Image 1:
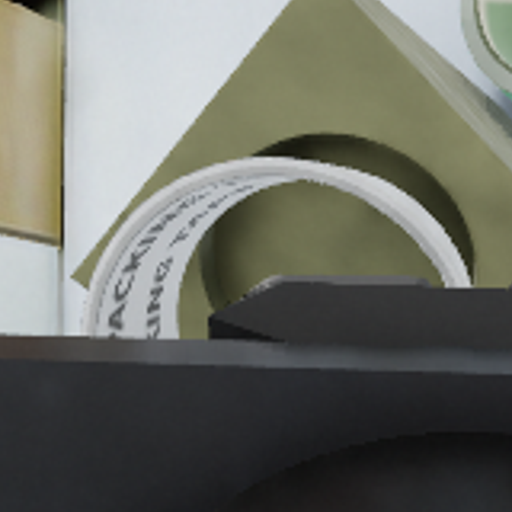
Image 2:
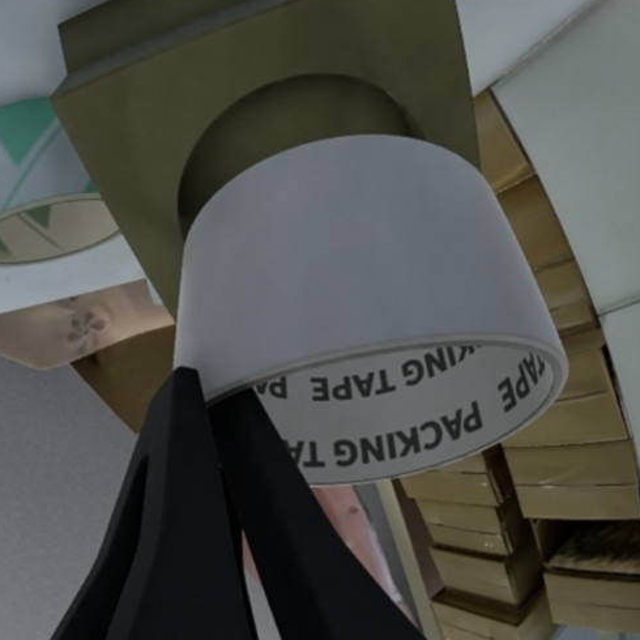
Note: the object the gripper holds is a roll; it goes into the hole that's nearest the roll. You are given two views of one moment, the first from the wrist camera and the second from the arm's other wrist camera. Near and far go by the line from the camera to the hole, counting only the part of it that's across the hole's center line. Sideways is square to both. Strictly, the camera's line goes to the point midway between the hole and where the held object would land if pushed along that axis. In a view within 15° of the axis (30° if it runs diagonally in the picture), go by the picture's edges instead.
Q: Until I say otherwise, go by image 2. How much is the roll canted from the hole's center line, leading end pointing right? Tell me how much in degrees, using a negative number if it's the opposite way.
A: 13

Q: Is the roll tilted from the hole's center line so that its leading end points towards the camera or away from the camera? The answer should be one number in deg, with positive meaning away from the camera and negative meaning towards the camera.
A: -10
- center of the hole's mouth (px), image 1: [337, 276]
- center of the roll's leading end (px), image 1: [319, 328]
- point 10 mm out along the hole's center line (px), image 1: [332, 289]
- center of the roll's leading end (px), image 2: [346, 266]
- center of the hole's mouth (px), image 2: [312, 204]
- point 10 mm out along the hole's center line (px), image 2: [320, 221]
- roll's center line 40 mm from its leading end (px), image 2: [370, 411]
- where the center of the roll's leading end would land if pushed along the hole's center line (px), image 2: [313, 202]
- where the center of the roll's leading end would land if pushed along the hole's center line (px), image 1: [337, 278]
